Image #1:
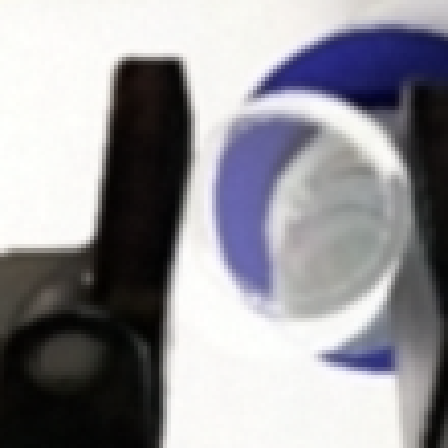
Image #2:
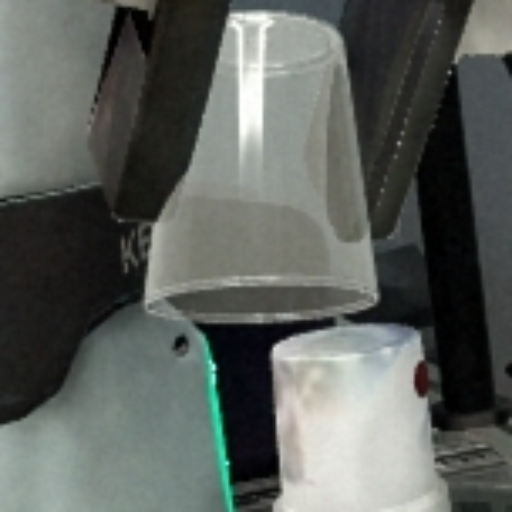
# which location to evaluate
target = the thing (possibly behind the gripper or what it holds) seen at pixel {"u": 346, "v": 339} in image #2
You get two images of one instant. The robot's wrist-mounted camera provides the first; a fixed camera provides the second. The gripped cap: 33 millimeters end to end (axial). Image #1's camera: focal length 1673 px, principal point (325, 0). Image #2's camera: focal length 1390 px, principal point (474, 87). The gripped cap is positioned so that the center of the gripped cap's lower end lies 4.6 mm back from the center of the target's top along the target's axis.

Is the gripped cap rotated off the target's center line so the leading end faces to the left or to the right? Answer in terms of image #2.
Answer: left
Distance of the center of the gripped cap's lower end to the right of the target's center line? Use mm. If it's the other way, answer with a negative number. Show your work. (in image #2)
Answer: Leading end at (262, 305), target at (346, 339)
Gap along the axis ≈ 4.6 mm
Pushed straight on, it lands at (266, 344)
Its miss has a component of 80.5 px to the left
Scale that way ≈ 8.67 px/mm
Offset = 80.5 / 8.67 = 9.3 mm
=> -9.3
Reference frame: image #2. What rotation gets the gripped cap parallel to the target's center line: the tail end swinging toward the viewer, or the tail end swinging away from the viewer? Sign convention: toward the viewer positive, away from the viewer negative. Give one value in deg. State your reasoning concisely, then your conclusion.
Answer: If it were straight, the gripped cap would be seen about 80° from end-on
It's seen about 99° from end-on
Its tail end leans 99 - 80 = 19° away from the viewer, so its leading end points toward the viewer
=> 19
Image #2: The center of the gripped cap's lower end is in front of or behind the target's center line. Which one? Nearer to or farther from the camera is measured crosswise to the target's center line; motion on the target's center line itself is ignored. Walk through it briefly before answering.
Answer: Image #2: leading end at (262, 305), target at (346, 339)
Image #1: leading end at (276, 234), target at (348, 281)
Let g be the gap along the axis, d the offset away from image #2's camera, and s the offset to the right in image #2
s ≈ -9.3 mm
In image #2 it looks 5.0 mm out along the axis: 0.98 g + 0.2 d + 0.01 s = 5.0
In image #1 it looks -1.3 mm out along the axis: 0.24 g - 0.97 d - 0.02 s = -1.3
Solving: g = 4.6 mm, d = 2.7 mm
=> behind
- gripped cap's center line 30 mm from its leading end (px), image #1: (295, 206)
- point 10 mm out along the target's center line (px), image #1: (339, 302)
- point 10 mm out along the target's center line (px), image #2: (338, 253)
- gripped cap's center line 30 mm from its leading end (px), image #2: (260, 62)
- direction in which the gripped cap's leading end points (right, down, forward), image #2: [0.06, 0.95, -0.31]
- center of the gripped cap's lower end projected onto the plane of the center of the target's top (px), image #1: (282, 226)
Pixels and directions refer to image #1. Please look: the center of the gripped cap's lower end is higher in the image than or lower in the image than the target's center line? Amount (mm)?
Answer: higher, 6.1 mm
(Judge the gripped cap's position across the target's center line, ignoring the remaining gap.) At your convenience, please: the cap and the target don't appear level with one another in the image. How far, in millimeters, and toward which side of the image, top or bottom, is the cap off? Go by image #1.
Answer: Toward the top, 6.1 mm
